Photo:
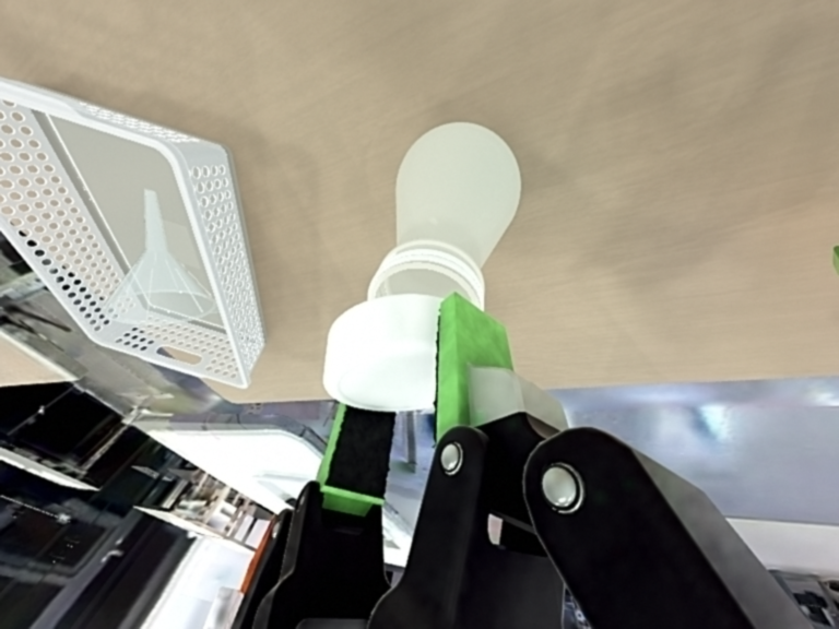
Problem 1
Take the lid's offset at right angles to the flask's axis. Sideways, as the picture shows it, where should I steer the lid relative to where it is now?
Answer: Further right
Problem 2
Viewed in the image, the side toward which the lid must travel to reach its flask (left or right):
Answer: Right
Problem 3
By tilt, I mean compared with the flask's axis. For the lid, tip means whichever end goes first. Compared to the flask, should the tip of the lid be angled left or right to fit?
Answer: Right.
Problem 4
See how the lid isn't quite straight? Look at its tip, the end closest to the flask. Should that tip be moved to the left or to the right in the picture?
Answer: Right
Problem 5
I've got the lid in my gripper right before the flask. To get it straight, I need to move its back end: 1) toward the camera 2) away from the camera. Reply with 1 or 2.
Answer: 1
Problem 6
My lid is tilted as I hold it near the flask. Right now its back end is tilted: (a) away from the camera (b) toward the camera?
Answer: a
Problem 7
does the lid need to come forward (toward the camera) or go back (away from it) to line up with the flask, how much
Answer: forward, 4 mm
